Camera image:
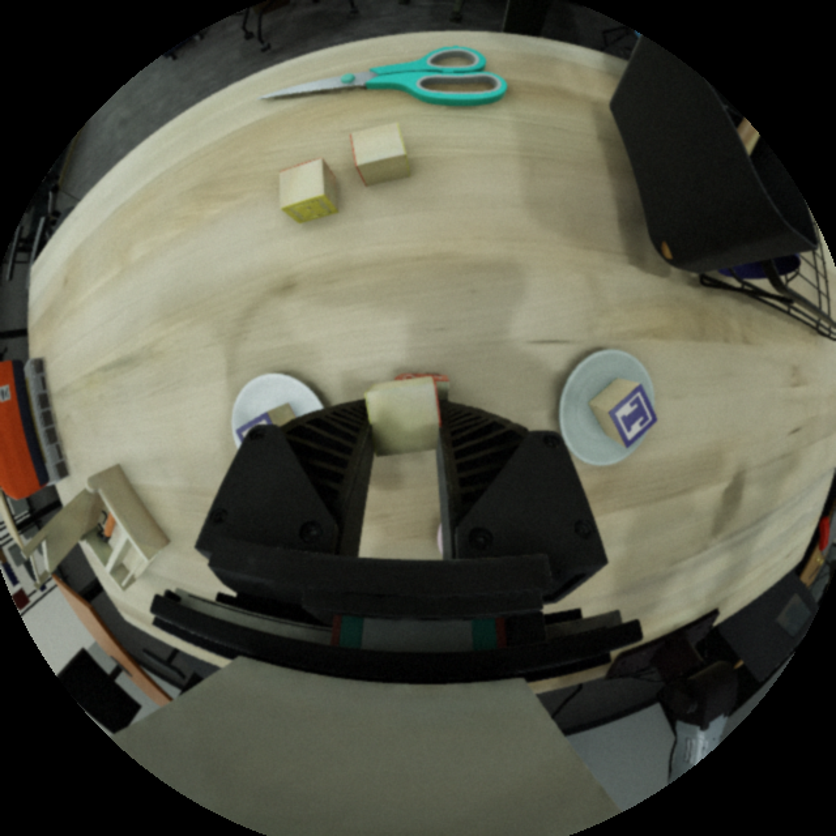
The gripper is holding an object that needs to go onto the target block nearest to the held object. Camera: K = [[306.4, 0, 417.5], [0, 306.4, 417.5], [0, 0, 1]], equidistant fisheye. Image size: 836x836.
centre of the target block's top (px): (420, 407)
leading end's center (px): (407, 407)
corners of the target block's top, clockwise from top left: (394, 378), (449, 379), (446, 435), (393, 433)
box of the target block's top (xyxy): [393, 378, 449, 435]
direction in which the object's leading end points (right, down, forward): [0.00, -0.23, 0.97]

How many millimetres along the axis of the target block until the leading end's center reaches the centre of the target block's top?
Can't tell exactly from nearly end-on: probably 4 to 22 mm. A look from the side would help.
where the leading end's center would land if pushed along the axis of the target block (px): (408, 404)

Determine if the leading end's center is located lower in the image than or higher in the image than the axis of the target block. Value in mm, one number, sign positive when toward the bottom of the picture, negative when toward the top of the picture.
-1

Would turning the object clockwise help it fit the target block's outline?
Yes.

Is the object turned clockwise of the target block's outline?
No.

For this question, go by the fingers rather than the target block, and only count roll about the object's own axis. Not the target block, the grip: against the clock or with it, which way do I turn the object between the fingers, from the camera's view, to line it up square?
with

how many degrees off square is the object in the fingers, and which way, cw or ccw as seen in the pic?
9° ccw
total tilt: 3°
